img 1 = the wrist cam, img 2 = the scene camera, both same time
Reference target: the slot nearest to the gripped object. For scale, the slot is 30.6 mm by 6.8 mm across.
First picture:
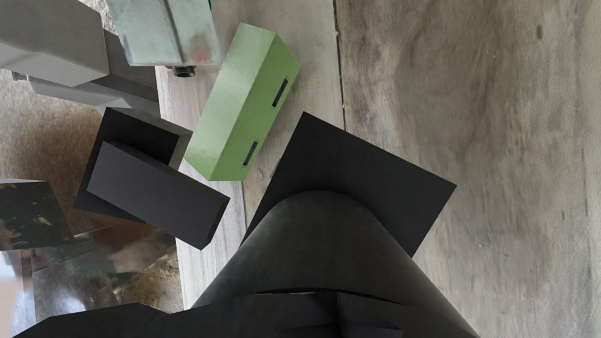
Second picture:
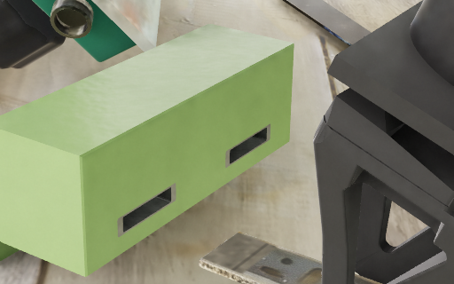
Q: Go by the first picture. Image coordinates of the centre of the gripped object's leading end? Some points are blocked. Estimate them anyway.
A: (275, 167)
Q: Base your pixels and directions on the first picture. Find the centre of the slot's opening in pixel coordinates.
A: (250, 153)
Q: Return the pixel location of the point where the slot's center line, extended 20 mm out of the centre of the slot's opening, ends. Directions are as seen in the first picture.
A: (262, 162)
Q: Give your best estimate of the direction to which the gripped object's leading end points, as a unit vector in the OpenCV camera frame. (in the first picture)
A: [-0.77, -0.51, 0.38]
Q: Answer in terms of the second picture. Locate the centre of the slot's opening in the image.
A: (147, 209)
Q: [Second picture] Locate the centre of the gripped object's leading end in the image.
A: (219, 248)
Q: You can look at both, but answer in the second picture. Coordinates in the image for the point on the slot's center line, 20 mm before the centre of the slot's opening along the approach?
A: (189, 224)
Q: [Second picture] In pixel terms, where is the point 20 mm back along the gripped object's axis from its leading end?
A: (264, 265)
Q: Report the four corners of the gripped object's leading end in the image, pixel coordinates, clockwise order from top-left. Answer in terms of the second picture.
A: (198, 259), (239, 230), (238, 237), (198, 267)
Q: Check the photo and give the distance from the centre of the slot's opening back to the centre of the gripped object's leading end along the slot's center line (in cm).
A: 3.31
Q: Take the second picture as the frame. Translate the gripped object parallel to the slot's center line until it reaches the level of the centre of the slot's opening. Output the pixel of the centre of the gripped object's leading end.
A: (150, 223)
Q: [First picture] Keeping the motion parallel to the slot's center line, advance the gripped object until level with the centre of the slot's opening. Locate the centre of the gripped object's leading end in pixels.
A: (254, 153)
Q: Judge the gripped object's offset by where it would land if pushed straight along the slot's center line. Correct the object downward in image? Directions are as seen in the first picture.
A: Yes
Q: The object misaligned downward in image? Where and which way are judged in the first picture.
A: No
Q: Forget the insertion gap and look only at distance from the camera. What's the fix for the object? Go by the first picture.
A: Move it toward the camera.
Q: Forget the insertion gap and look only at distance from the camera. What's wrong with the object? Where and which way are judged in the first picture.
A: Too far from the camera.
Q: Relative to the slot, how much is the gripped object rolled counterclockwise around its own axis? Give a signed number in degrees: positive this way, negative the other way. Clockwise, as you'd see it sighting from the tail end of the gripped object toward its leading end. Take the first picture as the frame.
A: -1
